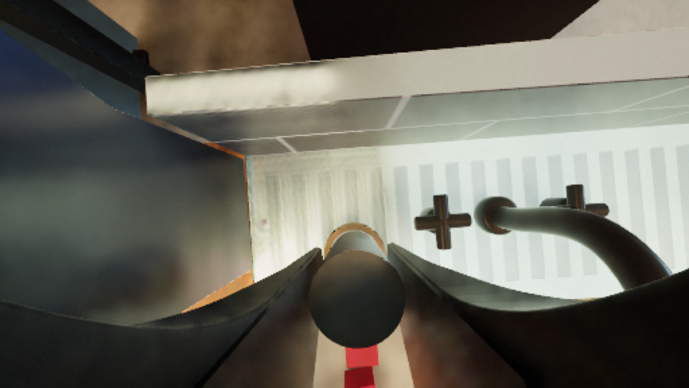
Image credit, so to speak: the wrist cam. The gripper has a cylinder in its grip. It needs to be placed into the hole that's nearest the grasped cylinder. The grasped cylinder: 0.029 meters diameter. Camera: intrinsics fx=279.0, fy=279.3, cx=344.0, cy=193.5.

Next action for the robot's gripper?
Tilt the cylinder's back end 3 degrees toward the bottom of the picture, pivoting on its leading end. Move the cylinder 2.5 mm toward the bottom of the picture. Then guide it straight in.
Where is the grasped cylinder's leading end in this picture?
[355, 254]
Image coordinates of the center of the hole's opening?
[354, 255]
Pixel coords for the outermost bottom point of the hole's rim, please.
[354, 281]
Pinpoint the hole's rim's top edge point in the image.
[354, 230]
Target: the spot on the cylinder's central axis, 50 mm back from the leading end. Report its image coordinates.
[355, 271]
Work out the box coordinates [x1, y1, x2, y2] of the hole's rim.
[329, 230, 379, 280]
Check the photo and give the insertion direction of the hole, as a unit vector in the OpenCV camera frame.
[0.00, 0.02, 1.00]
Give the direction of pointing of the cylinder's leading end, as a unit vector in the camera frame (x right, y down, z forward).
[0.03, 0.07, 1.00]
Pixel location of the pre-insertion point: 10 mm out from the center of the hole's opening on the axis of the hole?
[355, 258]
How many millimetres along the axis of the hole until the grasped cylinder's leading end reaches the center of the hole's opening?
Hard to tell from nearly end-on: roughly 2 to 22 mm. A look from the side would settle it.
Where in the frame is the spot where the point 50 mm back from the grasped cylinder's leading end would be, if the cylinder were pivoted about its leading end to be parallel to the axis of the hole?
[359, 277]
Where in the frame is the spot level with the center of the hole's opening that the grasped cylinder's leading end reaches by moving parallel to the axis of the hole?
[354, 251]
